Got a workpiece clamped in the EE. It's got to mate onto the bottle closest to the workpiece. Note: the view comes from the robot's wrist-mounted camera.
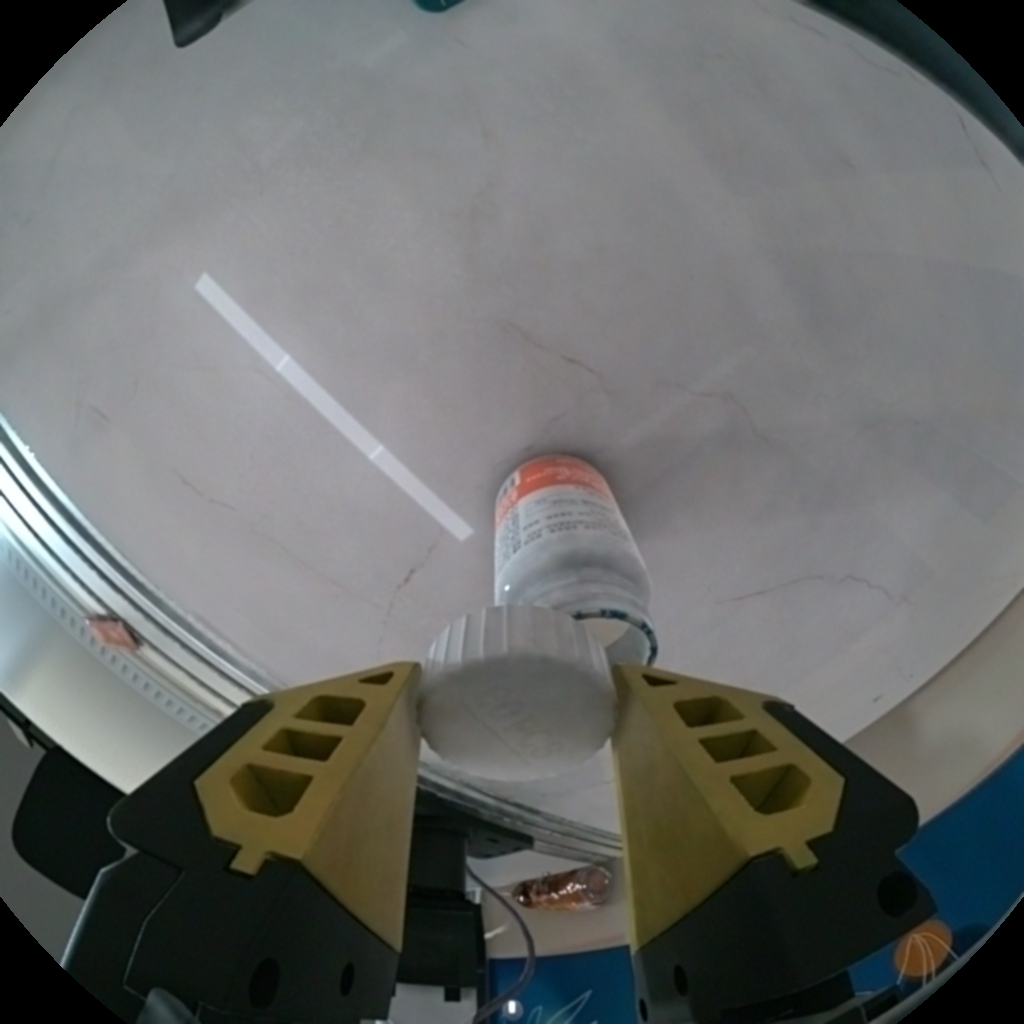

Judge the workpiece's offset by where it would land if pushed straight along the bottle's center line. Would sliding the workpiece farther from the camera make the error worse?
No

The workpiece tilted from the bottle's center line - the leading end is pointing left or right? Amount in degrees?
0°

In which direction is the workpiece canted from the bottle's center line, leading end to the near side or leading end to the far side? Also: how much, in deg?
far side, 9°

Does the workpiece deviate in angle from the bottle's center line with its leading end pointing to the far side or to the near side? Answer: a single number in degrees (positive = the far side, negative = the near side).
9
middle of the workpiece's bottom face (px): (516, 678)
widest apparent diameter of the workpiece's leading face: 183 px
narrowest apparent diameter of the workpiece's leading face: 134 px
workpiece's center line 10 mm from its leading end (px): (517, 709)
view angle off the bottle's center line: 52°
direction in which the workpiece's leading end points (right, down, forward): [-0.01, -0.36, 0.93]
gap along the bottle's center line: 4.1 mm
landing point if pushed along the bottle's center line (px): (515, 665)
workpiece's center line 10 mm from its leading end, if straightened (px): (517, 714)
